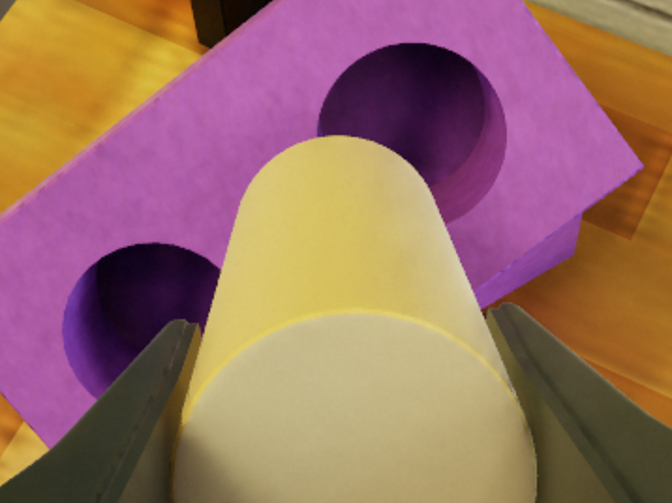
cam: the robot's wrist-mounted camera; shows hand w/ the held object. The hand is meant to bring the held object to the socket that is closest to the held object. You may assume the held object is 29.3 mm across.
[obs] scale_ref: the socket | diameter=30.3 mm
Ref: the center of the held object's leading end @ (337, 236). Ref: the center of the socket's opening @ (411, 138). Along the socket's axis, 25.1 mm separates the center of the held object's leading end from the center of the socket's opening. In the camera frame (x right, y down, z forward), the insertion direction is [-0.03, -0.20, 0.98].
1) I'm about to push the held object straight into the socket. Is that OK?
Not yet. Move the held object 11.9 mm to the right and 10.2 mm toward the top of the picture. Then push it straight in.
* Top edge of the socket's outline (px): (412, 42)
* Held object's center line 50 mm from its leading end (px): (344, 338)
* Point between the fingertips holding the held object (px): (334, 341)
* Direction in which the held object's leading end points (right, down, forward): [-0.04, -0.20, 0.98]
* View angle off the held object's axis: 13°
